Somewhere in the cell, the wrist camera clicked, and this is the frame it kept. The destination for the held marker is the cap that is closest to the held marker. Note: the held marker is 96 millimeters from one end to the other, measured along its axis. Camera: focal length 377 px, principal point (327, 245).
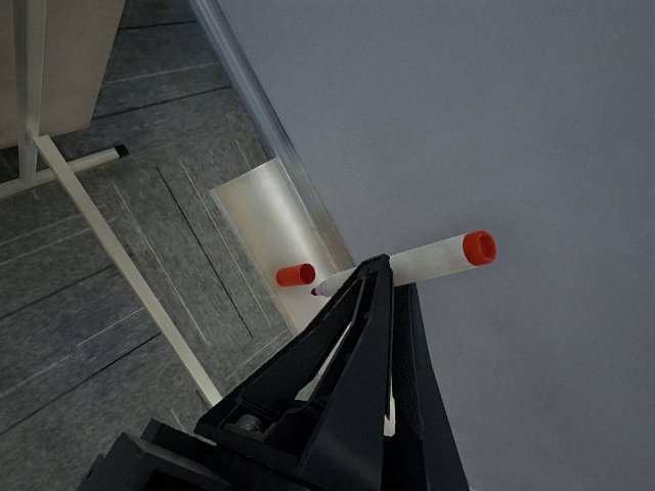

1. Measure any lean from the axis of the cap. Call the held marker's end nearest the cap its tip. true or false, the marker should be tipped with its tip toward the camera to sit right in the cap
true
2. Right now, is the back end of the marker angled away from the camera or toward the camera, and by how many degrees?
Toward the camera, 3 degrees
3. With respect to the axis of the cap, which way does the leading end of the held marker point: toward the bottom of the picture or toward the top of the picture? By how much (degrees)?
6° down
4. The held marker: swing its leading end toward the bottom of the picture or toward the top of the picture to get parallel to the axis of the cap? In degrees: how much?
6° up
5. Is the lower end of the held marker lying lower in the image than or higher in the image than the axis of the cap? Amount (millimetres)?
9 mm lower
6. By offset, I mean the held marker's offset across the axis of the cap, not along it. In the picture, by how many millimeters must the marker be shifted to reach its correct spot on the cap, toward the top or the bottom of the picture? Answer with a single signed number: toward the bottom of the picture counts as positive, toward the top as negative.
-9 mm
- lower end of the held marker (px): (311, 292)
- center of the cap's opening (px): (307, 273)
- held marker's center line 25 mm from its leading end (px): (342, 284)
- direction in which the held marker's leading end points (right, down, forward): [-0.56, 0.24, 0.79]
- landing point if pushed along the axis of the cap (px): (310, 292)
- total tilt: 6°
